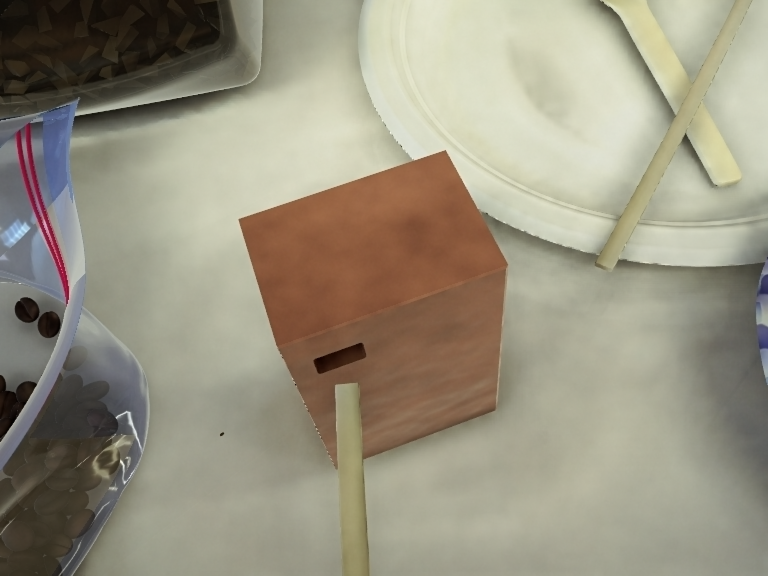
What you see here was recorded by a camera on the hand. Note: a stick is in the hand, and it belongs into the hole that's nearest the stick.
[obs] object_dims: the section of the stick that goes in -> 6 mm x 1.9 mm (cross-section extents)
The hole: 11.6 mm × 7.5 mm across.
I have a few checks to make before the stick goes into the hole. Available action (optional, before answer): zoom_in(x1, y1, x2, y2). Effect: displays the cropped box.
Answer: zoom_in(220, 270, 410, 460)
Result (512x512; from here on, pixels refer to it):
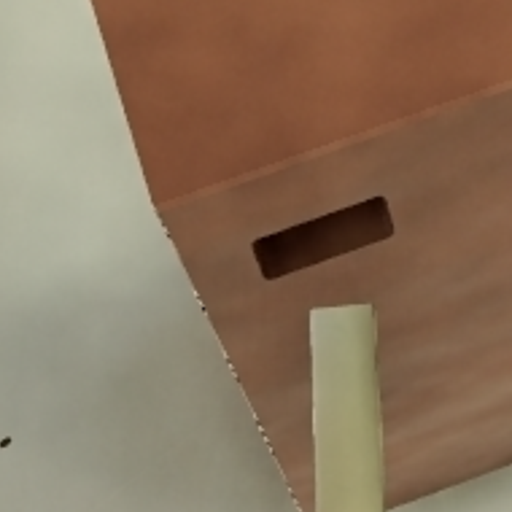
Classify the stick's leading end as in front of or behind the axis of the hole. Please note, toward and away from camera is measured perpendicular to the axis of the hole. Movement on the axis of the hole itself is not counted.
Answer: Behind
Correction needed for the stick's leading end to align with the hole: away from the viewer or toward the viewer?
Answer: Toward
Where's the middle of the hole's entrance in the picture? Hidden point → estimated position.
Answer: (324, 238)
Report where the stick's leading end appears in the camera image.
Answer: (342, 309)
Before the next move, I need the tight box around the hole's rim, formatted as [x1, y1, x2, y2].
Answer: [249, 193, 396, 282]
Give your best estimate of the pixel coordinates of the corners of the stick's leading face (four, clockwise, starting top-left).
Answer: (308, 309), (373, 300), (375, 310), (311, 319)
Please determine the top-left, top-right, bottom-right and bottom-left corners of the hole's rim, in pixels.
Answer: (249, 242), (385, 193), (396, 235), (265, 282)
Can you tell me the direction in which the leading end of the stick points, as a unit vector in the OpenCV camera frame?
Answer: [-0.12, -0.83, 0.54]
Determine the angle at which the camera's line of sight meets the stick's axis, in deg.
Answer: 64.4°
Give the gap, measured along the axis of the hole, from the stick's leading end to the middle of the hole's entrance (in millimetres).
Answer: 5.6 mm
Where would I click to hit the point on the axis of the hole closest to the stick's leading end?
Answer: (344, 296)
